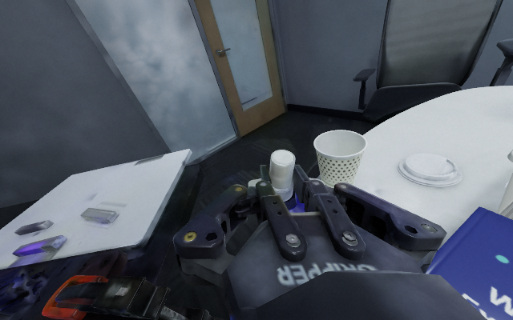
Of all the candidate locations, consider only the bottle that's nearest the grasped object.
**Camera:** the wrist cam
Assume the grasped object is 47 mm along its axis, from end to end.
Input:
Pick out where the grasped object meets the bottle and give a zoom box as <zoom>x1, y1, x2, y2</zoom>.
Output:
<zoom>220, 130, 320, 230</zoom>
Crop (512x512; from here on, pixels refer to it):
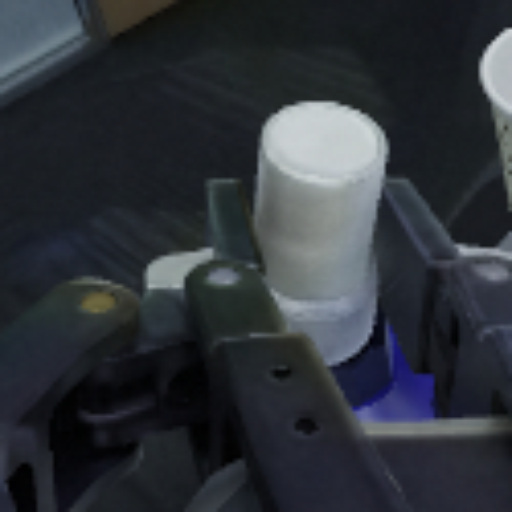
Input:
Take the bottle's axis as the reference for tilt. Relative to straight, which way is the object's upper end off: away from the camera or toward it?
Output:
Its upper end is off toward the camera.
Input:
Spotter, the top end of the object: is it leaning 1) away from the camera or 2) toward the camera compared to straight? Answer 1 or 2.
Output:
2
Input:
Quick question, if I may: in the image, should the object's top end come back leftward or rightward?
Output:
It should come back 13.4° leftward.
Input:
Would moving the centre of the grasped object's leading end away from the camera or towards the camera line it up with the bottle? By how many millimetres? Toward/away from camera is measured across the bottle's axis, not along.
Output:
towards, 0.9 mm
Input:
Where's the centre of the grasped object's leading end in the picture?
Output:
[301, 310]
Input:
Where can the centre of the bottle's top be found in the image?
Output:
[332, 328]
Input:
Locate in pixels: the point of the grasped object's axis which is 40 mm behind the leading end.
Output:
[320, 168]
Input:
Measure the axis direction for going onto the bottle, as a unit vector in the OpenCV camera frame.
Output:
[0.24, 0.80, 0.56]
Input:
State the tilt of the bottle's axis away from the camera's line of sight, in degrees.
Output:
42.9°
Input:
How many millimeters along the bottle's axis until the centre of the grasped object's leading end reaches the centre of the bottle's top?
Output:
6.0 mm
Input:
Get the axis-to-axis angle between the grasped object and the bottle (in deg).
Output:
15.4°
